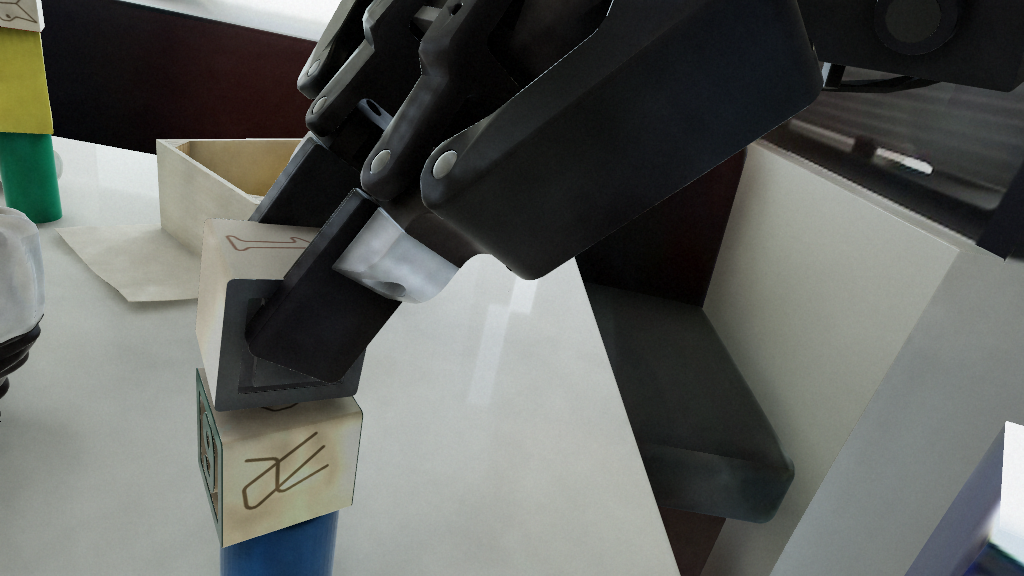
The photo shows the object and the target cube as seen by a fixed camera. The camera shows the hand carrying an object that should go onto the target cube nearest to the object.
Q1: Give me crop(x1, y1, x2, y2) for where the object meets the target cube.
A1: crop(90, 240, 420, 570)
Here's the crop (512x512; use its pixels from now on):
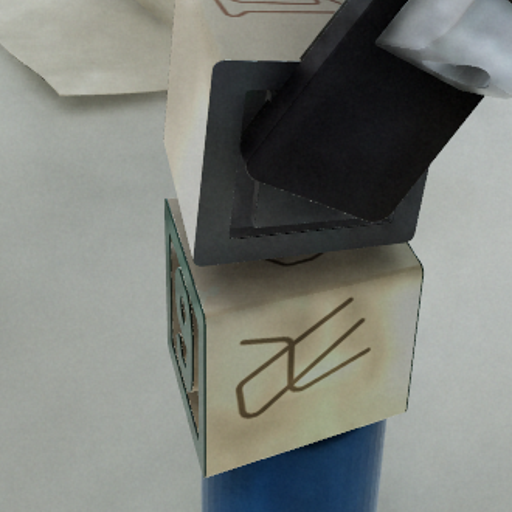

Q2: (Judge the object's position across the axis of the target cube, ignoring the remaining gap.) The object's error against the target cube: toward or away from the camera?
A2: Away

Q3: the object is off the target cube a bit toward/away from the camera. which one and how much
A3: away, 5 mm

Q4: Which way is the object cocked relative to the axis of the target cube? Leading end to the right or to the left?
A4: Left

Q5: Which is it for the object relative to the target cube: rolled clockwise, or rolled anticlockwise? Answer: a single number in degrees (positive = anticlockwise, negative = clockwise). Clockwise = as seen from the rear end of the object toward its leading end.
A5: -2

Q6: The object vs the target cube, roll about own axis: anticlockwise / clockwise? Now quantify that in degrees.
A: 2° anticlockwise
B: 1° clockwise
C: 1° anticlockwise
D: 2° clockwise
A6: D

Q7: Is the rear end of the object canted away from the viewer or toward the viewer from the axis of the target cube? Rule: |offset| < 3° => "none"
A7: none

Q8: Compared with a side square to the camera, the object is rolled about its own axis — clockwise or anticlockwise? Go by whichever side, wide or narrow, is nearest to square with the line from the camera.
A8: Anticlockwise

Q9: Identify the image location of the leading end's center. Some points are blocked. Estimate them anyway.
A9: (286, 193)

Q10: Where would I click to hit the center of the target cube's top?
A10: (293, 230)

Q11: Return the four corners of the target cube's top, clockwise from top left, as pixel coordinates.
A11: (162, 195), (361, 164), (426, 266), (202, 319)

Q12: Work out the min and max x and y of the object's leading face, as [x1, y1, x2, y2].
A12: [162, 138, 413, 268]

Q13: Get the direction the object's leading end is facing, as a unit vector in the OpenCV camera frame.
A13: [-0.29, 0.88, 0.37]

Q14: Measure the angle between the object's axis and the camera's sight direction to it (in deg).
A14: 56°

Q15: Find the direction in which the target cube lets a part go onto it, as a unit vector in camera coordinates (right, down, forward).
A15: [-0.20, 0.89, 0.41]

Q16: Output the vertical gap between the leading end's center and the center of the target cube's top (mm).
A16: 4 mm

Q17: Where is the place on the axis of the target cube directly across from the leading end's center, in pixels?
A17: (293, 211)

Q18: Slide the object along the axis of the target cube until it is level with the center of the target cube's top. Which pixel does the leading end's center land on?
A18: (286, 212)
